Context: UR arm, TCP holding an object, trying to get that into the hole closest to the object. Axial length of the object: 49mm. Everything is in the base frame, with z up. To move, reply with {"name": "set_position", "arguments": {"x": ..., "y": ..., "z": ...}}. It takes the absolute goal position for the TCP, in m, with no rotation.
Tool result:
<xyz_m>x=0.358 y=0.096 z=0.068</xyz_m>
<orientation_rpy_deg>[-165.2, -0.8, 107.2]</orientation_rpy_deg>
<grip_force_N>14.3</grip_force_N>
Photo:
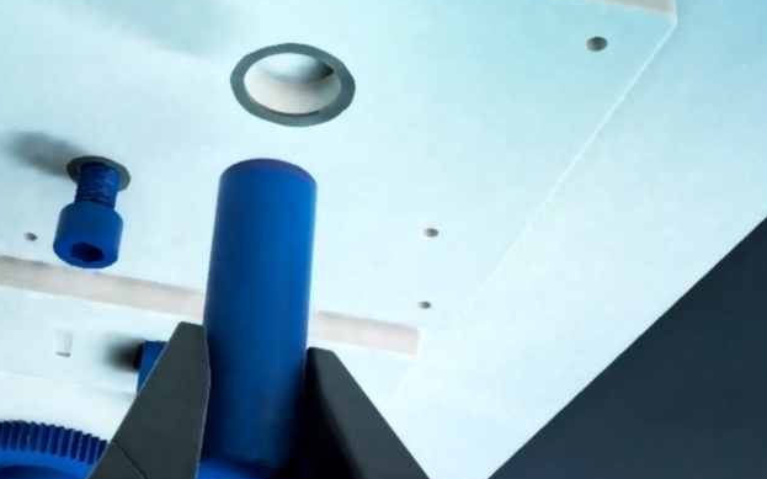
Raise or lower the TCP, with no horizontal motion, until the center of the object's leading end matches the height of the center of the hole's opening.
{"name": "set_position", "arguments": {"x": 0.358, "y": 0.096, "z": 0.044}}
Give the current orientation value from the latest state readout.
[-165.2, -0.8, 107.2]
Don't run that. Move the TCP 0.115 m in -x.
{"name": "set_position", "arguments": {"x": 0.243, "y": 0.096, "z": 0.068}}
